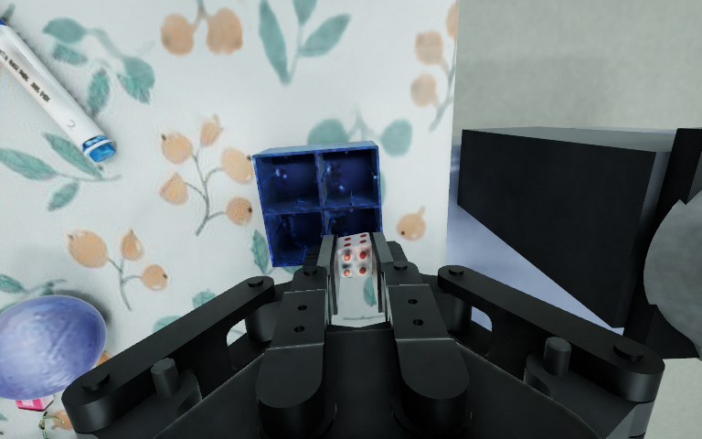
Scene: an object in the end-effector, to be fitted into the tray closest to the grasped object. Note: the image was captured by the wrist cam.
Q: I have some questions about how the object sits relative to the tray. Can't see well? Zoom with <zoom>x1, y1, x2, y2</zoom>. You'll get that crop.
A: <zoom>290, 190, 400, 300</zoom>
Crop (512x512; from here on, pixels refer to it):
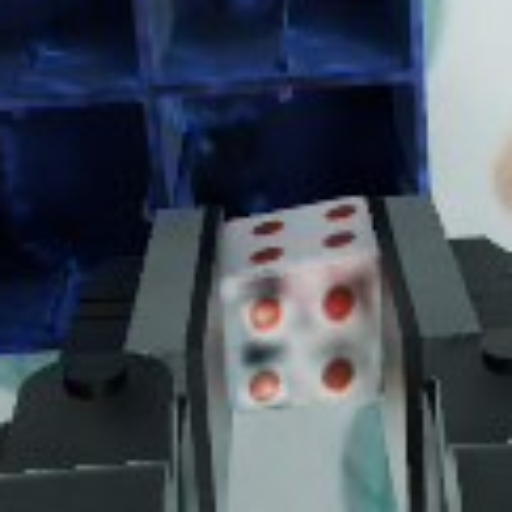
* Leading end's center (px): (299, 269)
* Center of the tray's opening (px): (293, 211)
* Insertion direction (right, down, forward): [-0.01, -0.31, 0.95]
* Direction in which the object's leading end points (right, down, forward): [-0.02, -0.32, 0.95]
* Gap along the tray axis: 11.9 mm
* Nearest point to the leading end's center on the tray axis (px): (295, 250)
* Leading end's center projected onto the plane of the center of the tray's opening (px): (296, 229)
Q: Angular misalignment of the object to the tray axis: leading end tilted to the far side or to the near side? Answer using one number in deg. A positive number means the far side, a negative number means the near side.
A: -1
